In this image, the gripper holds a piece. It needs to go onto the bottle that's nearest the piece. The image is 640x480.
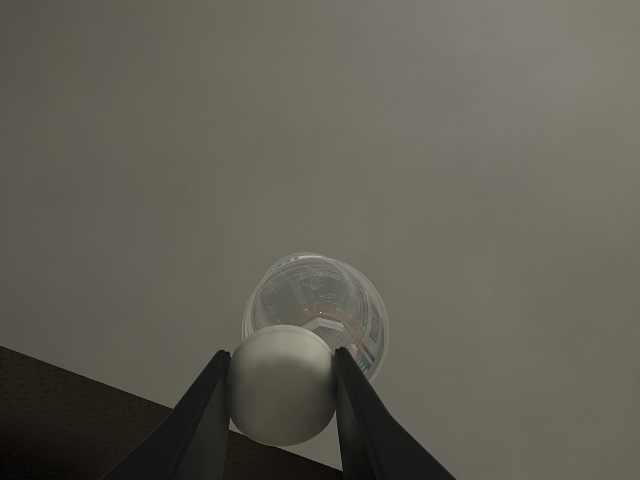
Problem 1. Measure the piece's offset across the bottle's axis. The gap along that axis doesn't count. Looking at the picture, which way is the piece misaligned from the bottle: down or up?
Up

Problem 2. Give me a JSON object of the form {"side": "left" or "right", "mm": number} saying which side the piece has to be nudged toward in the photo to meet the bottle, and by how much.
{"side": "right", "mm": 13.8}

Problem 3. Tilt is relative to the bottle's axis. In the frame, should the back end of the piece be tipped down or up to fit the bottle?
up

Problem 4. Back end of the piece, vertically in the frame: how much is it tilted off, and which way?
17°, down
